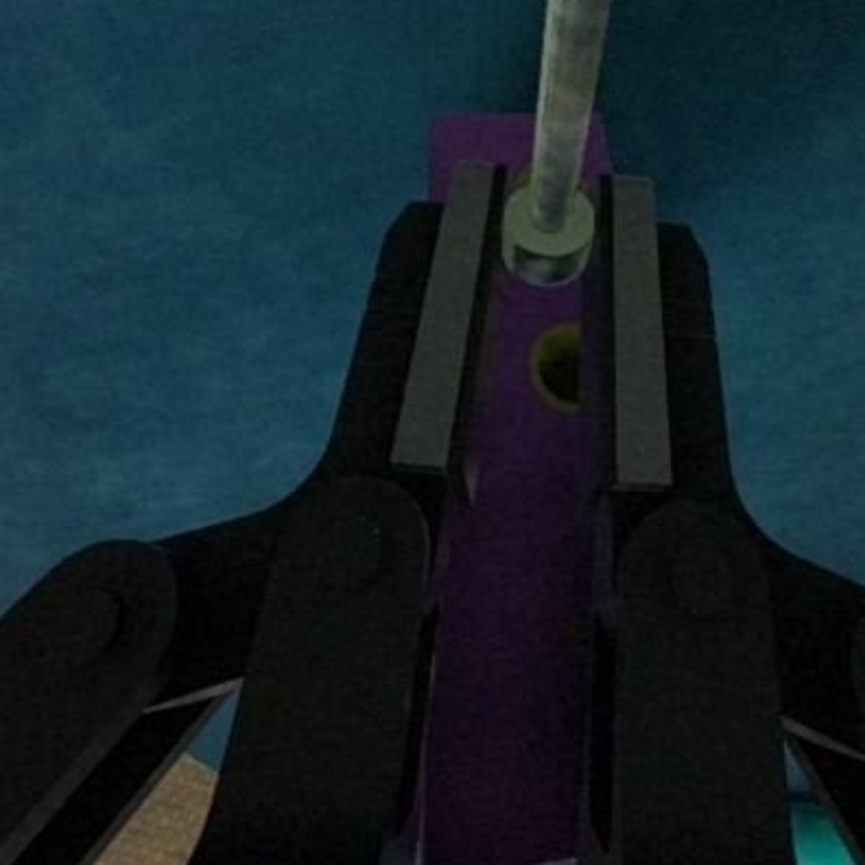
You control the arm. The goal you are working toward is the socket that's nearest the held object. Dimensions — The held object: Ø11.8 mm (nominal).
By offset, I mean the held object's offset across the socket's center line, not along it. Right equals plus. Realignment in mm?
8.6 mm
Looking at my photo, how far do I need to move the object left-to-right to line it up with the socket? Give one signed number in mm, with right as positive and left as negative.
+8.6 mm
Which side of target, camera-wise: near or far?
Near.
